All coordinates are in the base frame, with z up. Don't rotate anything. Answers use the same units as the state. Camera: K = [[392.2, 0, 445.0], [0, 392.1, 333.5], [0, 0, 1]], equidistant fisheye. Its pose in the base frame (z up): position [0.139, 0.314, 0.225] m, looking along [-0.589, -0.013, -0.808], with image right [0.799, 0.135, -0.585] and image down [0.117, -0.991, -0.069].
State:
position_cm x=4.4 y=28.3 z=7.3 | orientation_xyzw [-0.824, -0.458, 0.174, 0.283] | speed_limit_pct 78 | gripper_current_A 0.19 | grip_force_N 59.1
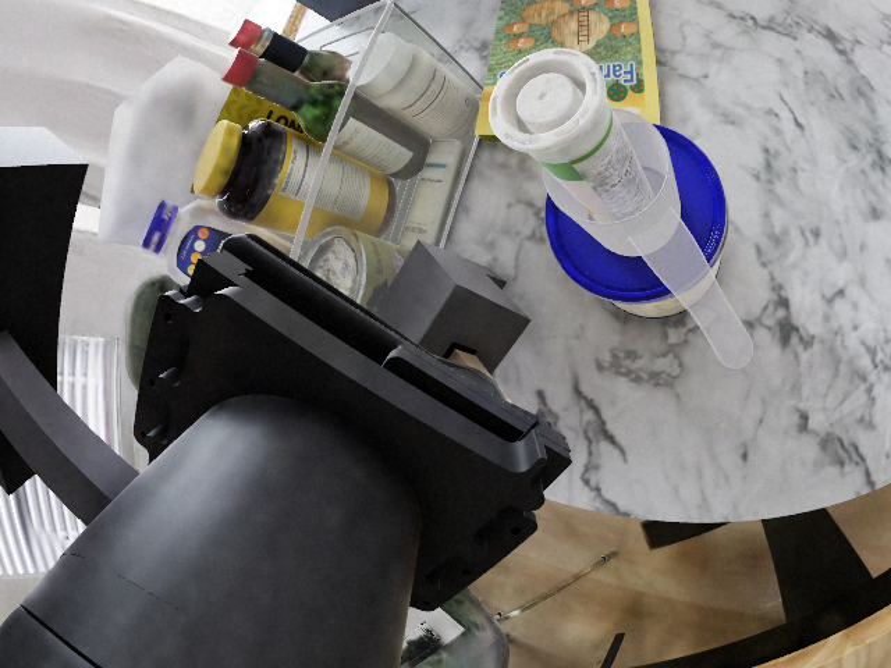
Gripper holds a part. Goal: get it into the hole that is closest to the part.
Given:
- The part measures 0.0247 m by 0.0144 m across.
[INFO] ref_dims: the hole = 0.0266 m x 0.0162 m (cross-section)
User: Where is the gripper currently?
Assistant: x=4.4 y=28.3 z=7.3
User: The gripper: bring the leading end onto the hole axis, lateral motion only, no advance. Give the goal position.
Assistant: x=4.4 y=28.4 z=7.4
